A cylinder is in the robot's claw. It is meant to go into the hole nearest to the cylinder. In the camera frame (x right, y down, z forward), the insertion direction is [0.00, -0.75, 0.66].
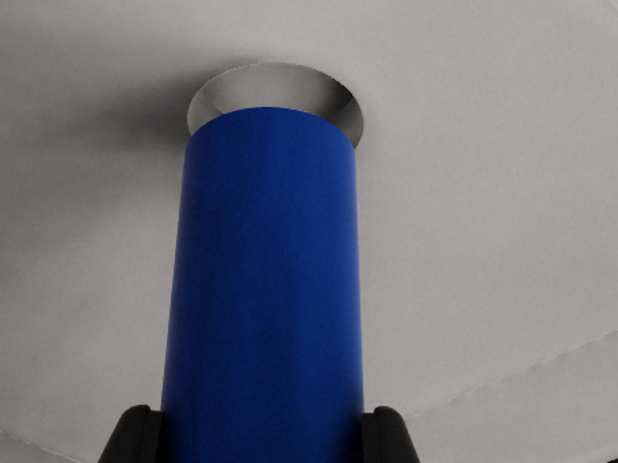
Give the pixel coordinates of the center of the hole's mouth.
[275, 125]
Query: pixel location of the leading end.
[270, 157]
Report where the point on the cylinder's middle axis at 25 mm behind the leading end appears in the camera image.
[262, 412]
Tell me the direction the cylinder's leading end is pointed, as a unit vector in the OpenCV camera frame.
[-0.01, -0.78, 0.62]
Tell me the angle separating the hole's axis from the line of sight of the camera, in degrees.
48°
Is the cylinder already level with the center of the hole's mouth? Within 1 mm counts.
No
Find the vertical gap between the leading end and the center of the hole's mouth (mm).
5.8 mm
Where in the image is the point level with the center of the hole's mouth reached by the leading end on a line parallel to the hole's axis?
[272, 112]
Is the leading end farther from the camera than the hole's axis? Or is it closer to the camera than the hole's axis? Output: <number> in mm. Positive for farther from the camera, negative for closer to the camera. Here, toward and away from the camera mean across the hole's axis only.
-2.0
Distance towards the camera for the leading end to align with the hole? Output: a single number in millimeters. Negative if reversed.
-2.0
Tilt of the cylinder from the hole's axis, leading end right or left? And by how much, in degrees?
Left, 1°
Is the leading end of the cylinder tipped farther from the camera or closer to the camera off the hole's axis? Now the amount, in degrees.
Closer, 3°
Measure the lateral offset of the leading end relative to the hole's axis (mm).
2.0 mm
